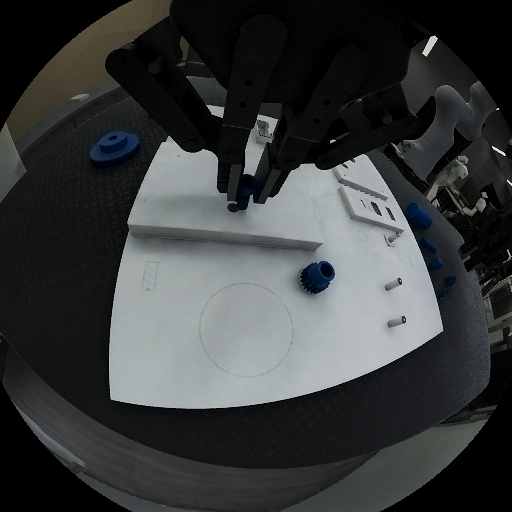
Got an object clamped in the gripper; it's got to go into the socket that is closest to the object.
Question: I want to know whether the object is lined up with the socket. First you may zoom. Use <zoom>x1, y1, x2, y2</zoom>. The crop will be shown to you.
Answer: <zoom>190, 130, 290, 230</zoom>
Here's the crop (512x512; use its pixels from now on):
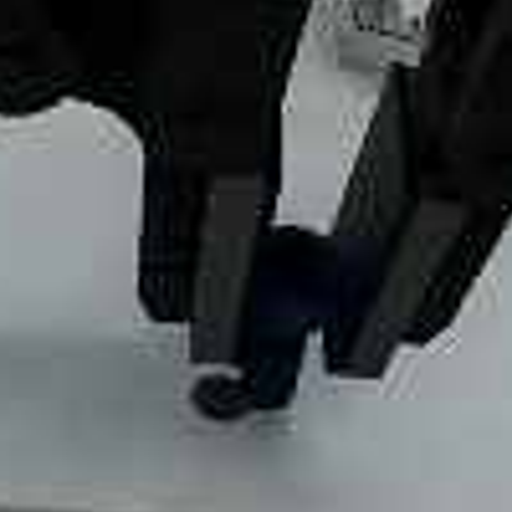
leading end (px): [266, 390]
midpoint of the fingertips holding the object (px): [290, 282]
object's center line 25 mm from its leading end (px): [291, 279]
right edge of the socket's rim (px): [251, 407]
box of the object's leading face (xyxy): [238, 367, 294, 413]
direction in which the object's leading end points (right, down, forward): [-0.18, 0.35, 0.92]
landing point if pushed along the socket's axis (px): [264, 396]
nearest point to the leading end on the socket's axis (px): [223, 391]
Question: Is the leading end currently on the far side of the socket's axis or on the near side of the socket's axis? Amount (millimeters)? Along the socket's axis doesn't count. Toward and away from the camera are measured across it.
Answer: far side, 3.0 mm
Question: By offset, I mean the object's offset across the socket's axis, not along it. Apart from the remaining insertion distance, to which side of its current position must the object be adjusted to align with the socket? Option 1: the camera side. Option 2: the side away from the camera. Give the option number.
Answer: 1
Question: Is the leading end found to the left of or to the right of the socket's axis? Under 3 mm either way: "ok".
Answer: right
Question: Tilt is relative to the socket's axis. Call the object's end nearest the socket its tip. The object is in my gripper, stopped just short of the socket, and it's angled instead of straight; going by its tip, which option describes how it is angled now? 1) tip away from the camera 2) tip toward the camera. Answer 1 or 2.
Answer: 1
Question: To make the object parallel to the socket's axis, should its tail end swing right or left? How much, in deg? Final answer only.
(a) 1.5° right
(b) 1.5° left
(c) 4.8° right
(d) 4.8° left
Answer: c
